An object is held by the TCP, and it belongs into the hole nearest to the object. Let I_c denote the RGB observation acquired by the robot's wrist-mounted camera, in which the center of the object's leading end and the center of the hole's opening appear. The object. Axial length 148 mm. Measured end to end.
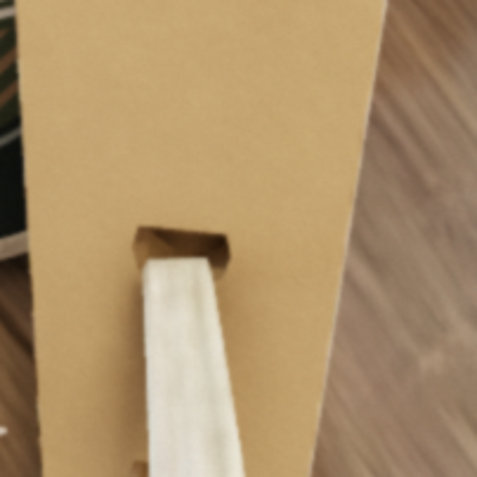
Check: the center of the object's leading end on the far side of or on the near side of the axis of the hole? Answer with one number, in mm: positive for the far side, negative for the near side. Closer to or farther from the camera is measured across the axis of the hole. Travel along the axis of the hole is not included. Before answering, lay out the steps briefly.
Leading end at [176, 268], hole at [180, 259]
Gap along the axis ≈ 2.9 mm
Pushed straight in, it lands at [179, 259]
Its miss has a component of 0.2 px to the near side
Scale that way ≈ 6.44 px/mm
Offset = 0.2 / 6.44 = 0.0 mm
Final answer: 0.0
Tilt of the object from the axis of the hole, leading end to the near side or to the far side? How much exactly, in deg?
1 degree to the near side
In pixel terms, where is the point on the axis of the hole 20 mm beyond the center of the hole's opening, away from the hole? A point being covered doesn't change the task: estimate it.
[156, 330]
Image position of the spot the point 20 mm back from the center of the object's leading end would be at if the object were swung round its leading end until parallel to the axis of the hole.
[151, 340]
